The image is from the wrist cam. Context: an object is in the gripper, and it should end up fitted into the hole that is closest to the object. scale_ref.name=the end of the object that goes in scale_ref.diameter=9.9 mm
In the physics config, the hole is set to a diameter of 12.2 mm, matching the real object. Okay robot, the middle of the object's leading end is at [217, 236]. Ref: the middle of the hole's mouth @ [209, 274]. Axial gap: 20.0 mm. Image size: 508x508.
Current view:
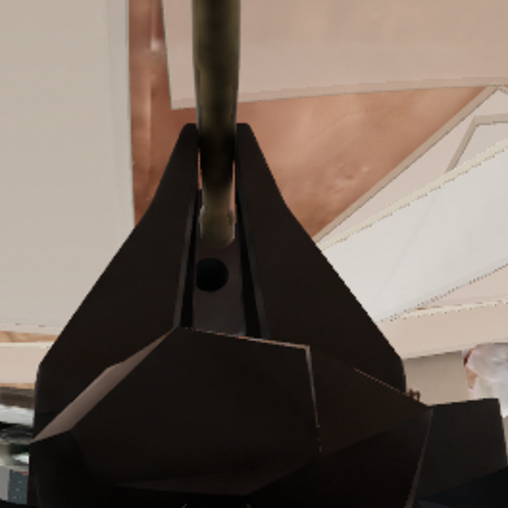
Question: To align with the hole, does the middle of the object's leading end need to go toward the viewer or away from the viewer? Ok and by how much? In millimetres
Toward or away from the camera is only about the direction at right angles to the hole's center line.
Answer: toward, 2.6 mm
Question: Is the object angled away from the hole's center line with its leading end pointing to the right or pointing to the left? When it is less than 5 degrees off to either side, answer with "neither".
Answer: neither
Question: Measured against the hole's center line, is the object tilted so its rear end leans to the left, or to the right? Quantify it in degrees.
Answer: left, 1 degree
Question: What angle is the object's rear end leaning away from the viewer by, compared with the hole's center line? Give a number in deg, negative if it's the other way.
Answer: 4
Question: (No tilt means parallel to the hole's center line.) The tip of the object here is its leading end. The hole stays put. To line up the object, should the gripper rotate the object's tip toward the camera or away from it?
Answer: Rotate the tip 4° away from the camera.
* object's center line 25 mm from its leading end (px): [217, 181]
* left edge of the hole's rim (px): [190, 274]
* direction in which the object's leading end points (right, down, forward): [-0.01, 0.62, 0.78]
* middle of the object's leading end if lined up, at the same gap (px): [209, 243]
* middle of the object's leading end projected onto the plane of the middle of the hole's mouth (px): [216, 267]
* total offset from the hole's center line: 3.5 mm
